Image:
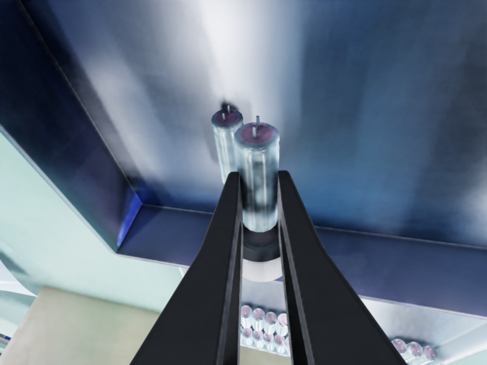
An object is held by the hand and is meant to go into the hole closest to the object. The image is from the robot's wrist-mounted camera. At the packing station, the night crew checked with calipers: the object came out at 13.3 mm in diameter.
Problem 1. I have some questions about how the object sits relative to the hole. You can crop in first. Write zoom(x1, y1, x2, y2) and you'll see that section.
zoom(170, 100, 350, 280)
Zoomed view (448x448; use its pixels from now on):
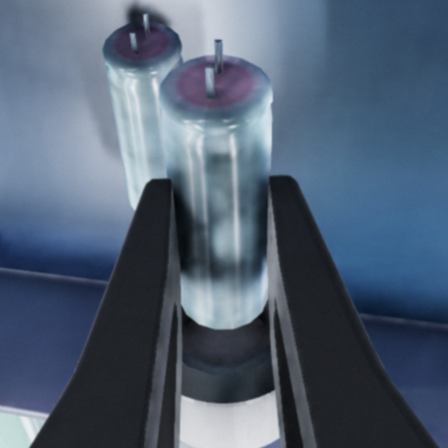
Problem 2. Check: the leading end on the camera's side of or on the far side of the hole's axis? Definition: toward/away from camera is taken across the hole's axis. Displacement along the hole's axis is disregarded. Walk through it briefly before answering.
Leading end at [223, 297], hole at [223, 318]
Gap along the axis ≈ 2.6 mm
Pushed straight in, it lands at [224, 306]
Its miss has a component of 11.8 px away from the camera
Scale that way ≈ 5.49 px/mm
Offset = 11.8 / 5.49 = 2.1 mm
=> far side
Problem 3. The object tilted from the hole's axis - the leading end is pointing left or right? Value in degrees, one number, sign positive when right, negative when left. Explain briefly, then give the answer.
Leading end at [223, 297]
30 mm back along its center line: [217, 150]
If it were straight, that would be at [213, 165]
The difference has a component of 4.9 px right
At about 7.94 px/mm, that's 4.9 / 7.94 = 0.6 mm
Its back end leans asin(0.6 / 30) = 1° that way, so its leading end points left
=> -1
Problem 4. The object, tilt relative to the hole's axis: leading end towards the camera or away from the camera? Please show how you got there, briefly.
If it were straight, the object would be seen about 33° from end-on
It's seen about 38° from end-on
Its back end leans 38 - 33 = 5° away from the camera, so its leading end points towards the camera
=> towards
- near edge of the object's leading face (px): [226, 333]
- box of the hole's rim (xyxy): [170, 273, 277, 366]
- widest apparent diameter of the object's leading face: 88 px
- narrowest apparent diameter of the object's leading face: 69 px
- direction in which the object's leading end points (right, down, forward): [0.06, 0.70, 0.71]
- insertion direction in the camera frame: [0.08, 0.64, 0.77]
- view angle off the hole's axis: 32°
